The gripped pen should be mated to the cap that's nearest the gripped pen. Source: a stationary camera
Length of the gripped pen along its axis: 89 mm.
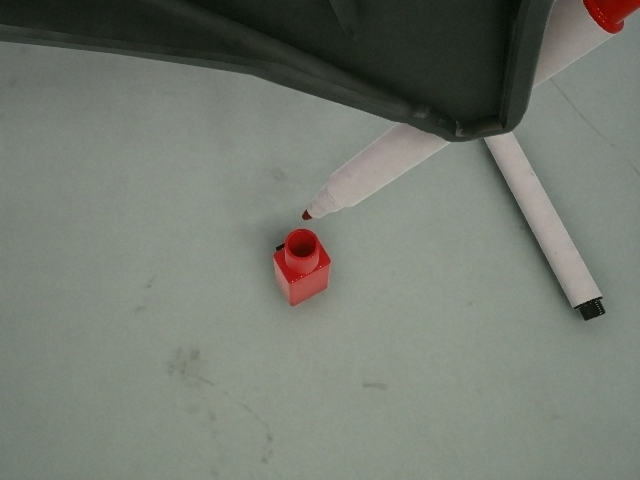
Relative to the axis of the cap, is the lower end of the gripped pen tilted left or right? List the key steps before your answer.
Lower end at (304, 217)
50 mm back along its center line: (436, 123)
If it were straight, that would be at (305, 99)
The difference has a component of 135.2 px right
At about 5.37 px/mm, that's 135.2 / 5.37 = 25.2 mm
Its rear end leans asin(25.2 / 50) = 30° that way, so its lower end points left
Final answer: left

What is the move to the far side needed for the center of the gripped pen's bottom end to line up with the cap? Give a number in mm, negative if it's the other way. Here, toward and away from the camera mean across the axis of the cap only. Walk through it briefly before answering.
Lower end at (304, 217), cap at (302, 244)
Gap along the axis ≈ 3.6 mm
Pushed straight in, it lands at (304, 223)
Its miss has a component of 21.2 px to the far side
Scale that way ≈ 3.45 px/mm
Offset = 21.2 / 3.45 = 6.1 mm
Final answer: -6.1

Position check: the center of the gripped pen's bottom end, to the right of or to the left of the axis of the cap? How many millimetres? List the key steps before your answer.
Lower end at (304, 217), cap at (302, 244)
Gap along the axis ≈ 3.6 mm
Pushed straight in, it lands at (304, 223)
Its miss has a component of 2.3 px right
Scale that way ≈ 3.75 px/mm
Offset = 2.3 / 3.75 = 0.6 mm
Final answer: right, 0.6 mm

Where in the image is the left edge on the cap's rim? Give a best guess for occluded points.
(287, 244)

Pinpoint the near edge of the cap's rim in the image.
(302, 257)

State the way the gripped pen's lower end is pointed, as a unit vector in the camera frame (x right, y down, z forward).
[-0.53, 0.33, 0.78]

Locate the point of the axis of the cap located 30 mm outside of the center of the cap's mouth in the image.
(301, 191)

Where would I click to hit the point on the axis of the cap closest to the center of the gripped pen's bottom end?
(302, 239)
